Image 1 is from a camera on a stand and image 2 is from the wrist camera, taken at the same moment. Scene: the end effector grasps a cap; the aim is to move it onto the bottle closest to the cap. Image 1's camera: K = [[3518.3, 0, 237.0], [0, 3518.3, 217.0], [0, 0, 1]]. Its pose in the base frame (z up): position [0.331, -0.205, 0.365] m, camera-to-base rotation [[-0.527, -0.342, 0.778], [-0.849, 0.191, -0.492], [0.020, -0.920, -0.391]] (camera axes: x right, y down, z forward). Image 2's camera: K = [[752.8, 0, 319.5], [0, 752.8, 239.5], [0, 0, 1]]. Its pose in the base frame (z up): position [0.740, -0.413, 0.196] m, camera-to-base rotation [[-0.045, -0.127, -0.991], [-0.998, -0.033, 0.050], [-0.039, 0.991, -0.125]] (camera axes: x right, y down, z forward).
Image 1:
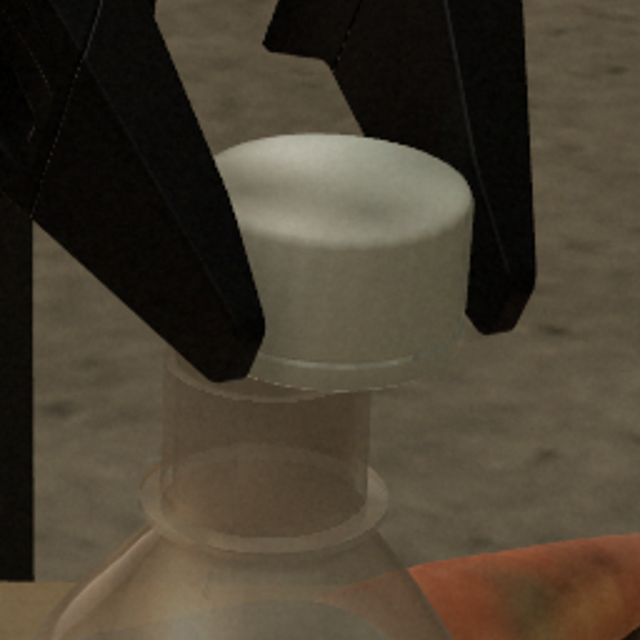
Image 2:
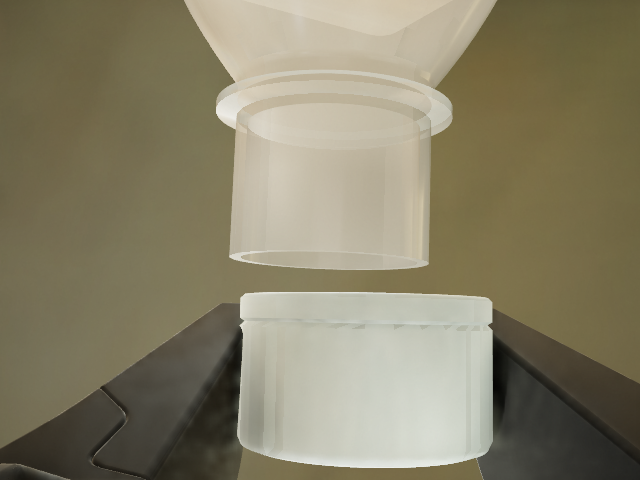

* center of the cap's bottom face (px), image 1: [325, 331]
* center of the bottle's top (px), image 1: [268, 355]
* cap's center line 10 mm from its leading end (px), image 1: [330, 253]
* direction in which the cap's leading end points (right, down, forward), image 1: [-0.05, 0.92, 0.40]
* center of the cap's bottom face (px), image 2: [365, 296]
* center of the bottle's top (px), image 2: [328, 261]
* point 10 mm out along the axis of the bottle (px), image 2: [325, 342]
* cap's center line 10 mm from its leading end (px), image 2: [364, 374]
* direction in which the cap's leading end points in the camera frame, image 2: [0.02, -0.99, 0.10]
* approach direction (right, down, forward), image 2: [0.04, -0.99, 0.12]
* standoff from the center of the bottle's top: 4.0 mm
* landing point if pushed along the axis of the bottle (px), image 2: [366, 266]
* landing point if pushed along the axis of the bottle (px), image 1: [324, 362]

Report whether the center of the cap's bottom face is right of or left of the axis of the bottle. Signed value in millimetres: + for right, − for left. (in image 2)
+4.8

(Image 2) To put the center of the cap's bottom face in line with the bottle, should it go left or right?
left

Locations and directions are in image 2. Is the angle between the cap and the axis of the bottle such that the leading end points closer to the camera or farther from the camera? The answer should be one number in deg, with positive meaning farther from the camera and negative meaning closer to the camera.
-1

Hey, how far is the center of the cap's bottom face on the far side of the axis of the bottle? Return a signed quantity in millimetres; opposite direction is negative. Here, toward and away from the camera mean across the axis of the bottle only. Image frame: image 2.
+4.8

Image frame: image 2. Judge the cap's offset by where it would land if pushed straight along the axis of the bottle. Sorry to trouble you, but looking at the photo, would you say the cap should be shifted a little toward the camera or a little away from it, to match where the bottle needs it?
toward

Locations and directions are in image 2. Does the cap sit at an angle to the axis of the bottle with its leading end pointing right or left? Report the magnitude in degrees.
1° left
